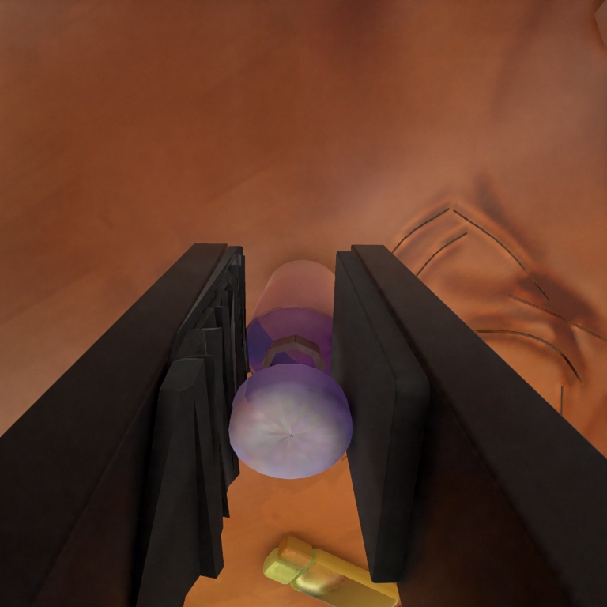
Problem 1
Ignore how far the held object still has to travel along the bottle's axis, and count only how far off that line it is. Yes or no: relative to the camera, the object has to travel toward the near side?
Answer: No
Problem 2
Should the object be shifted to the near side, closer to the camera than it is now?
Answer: No
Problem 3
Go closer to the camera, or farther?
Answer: Farther.
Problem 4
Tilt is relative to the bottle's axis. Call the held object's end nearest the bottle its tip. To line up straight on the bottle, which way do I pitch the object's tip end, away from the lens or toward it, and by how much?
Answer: Toward the lens, 4.4°
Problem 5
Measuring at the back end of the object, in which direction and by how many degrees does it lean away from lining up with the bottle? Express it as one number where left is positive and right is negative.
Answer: -4.7°
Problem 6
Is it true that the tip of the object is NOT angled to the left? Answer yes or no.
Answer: no
